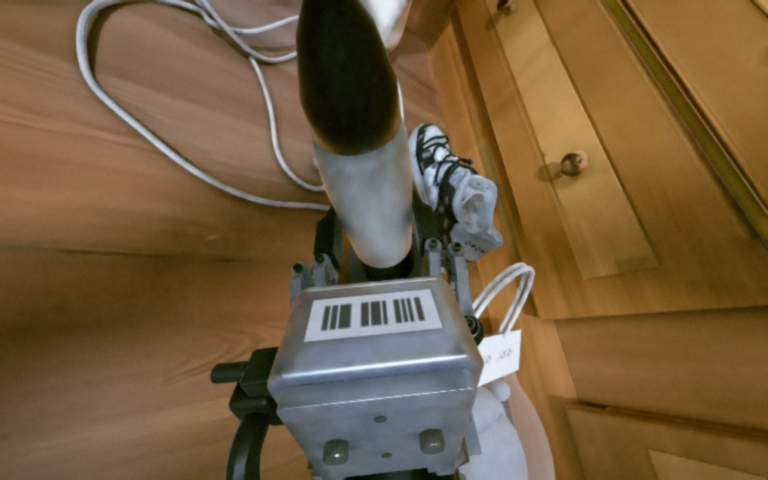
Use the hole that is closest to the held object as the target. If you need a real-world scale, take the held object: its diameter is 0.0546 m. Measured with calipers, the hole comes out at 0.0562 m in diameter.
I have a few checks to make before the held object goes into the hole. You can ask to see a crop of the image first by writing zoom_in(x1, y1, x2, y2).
zoom_in(230, 70, 550, 390)
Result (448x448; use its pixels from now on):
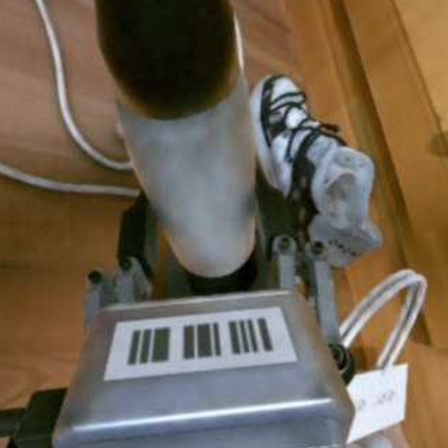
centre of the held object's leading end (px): x=213, y=241
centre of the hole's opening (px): x=220, y=266
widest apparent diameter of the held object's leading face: 78 px
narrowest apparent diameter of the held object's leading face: 69 px
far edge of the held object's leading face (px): x=206, y=209
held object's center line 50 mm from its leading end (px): x=204, y=200
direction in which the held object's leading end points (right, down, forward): [0.10, 0.46, 0.88]

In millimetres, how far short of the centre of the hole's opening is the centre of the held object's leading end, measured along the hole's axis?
Unclear at this size: probably 8 to 34 mm. A closer look would settle it.
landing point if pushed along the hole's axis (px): x=217, y=259

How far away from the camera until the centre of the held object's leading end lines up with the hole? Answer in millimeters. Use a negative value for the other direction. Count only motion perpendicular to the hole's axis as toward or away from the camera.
-6

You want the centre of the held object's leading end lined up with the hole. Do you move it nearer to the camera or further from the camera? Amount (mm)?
nearer, 6 mm
